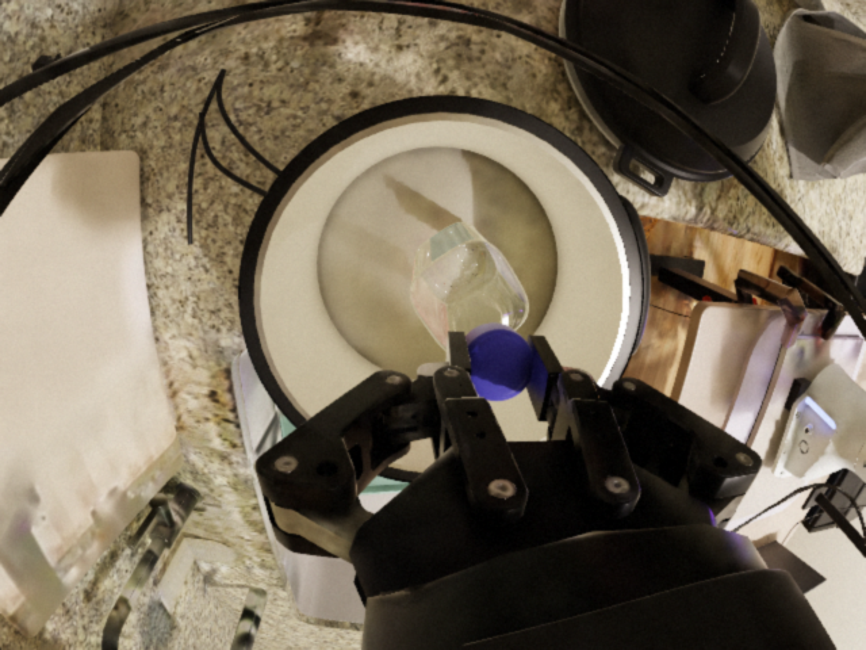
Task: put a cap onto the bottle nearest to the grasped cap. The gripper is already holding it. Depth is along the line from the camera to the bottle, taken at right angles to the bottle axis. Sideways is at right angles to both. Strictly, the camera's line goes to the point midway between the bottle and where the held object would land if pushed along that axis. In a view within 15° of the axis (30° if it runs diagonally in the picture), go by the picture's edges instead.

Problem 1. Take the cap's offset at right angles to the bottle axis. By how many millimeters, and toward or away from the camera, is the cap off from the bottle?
8 mm away from the camera.

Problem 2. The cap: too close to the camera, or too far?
Too far

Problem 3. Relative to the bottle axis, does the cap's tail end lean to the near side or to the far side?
near side

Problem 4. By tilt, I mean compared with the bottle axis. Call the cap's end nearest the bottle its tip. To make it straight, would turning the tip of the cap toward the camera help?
Yes

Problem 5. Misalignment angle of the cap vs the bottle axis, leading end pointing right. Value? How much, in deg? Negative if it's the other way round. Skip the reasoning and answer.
-4

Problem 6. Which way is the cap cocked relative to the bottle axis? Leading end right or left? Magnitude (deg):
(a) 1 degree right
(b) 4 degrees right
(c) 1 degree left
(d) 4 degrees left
d
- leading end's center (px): [492, 357]
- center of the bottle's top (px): [481, 331]
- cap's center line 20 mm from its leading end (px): [500, 368]
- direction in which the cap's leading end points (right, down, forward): [-0.02, -0.15, 0.99]
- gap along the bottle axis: 14 mm
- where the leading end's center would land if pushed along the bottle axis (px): [487, 344]
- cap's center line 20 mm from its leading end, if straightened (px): [499, 377]
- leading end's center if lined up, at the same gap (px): [485, 343]
